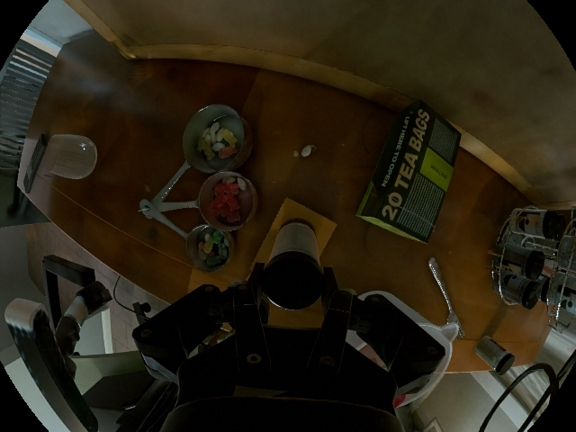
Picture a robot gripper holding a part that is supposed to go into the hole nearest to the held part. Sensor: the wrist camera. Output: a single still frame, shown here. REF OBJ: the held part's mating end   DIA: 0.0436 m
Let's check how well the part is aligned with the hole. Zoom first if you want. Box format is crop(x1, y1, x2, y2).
crop(220, 170, 350, 300)
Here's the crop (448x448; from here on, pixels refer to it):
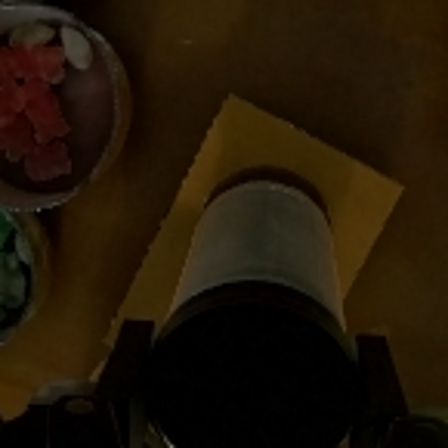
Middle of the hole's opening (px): (264, 235)
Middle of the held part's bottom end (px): (263, 246)
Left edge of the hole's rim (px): (196, 234)
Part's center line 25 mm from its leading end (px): (260, 278)
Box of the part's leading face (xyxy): [195, 180, 331, 308]
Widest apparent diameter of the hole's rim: 138 px
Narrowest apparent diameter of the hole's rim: 136 px
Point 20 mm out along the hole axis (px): (263, 245)
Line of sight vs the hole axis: 9 degrees
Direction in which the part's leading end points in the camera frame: [0.06, -0.25, 0.97]
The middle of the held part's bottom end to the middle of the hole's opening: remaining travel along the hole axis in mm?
Can't tell exactly from nearly end-on: probably 4 to 30 mm. A side view would settle it.
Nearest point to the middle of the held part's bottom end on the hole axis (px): (264, 238)
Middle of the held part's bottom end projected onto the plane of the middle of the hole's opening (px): (263, 242)
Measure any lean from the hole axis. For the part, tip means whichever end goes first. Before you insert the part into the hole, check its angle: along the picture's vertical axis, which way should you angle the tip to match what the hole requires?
Down
